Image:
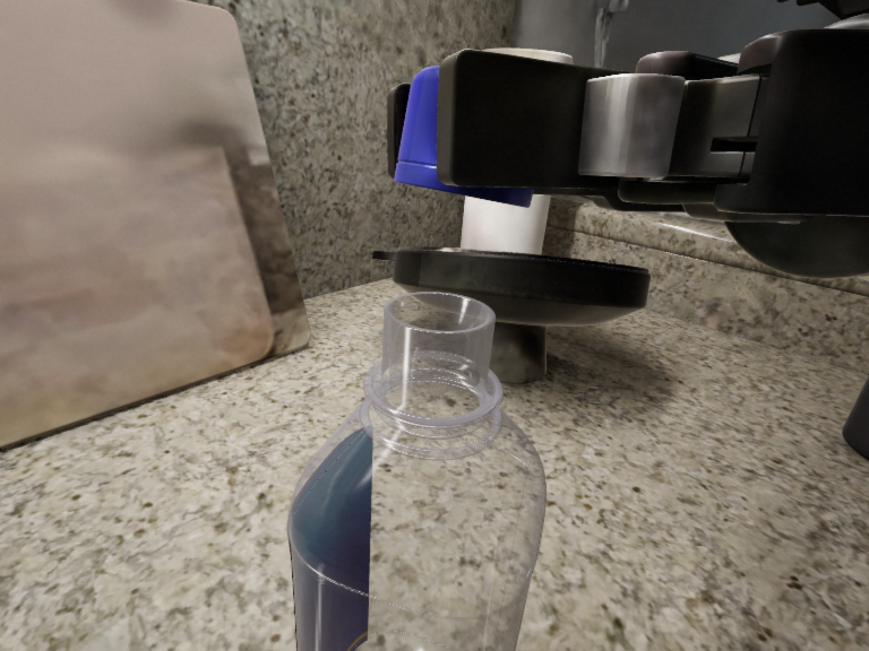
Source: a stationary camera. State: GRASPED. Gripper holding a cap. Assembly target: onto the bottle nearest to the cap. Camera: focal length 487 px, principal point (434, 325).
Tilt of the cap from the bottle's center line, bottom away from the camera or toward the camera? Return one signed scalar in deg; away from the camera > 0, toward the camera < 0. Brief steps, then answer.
If it were straight, the cap would be seen about 81° from end-on
It's seen about 90° from end-on
Its rear end leans 90 - 81 = 9° away from the camera, so its bottom points toward the camera
=> -9
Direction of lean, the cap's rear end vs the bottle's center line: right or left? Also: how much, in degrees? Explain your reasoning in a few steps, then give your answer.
Bottom at (461, 195)
10 mm back along its center line: (470, 148)
If it were straight, that would be at (466, 148)
The difference has a component of 4.9 px right
At about 4.6 px/mm, that's 4.9 / 4.6 = 1.1 mm
Its rear end leans asin(1.1 / 10) = 6° that way, so its bottom points left
=> Right, 6°
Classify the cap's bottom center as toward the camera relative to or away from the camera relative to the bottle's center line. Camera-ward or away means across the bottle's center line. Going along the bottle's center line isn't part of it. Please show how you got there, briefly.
Bottom at (461, 195), bottle at (439, 311)
Gap along the axis ≈ 24.3 mm
Pushed straight on, it lands at (452, 296)
Its miss has a component of 15.3 px away from the camera
Scale that way ≈ 1.53 px/mm
Offset = 15.3 / 1.53 = 10.0 mm
=> Away
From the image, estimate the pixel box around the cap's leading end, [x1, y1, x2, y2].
[393, 182, 529, 208]
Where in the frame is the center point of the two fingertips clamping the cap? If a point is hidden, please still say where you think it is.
(414, 129)
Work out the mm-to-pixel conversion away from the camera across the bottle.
1.7
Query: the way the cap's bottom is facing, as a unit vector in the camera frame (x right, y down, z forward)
[-0.18, 0.95, 0.26]
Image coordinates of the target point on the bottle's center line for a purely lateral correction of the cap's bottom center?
(448, 201)
